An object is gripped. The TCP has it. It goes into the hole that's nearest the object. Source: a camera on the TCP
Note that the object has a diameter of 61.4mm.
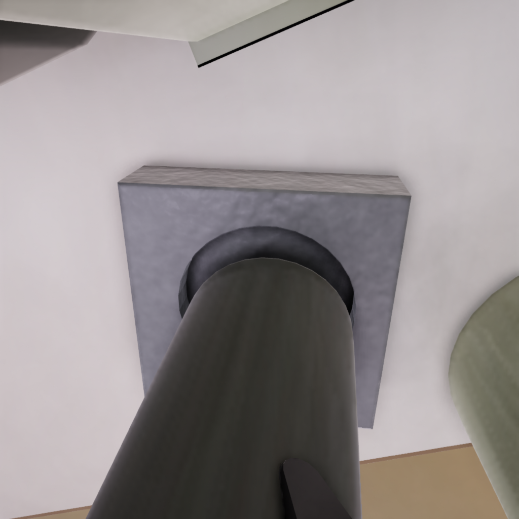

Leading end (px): (268, 330)
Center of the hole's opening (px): (265, 309)
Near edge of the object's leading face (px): (282, 257)
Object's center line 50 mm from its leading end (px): (248, 431)
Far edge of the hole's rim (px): (252, 378)
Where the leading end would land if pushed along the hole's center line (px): (269, 326)
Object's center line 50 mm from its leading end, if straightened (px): (251, 434)
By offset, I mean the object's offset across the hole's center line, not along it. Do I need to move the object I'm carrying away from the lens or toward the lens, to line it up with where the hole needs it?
I need to move it toward the lens.
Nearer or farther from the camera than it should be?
farther
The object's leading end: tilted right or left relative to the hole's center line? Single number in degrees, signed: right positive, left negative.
1
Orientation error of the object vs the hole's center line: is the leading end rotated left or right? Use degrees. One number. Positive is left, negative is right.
-1
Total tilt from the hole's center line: 1 degree
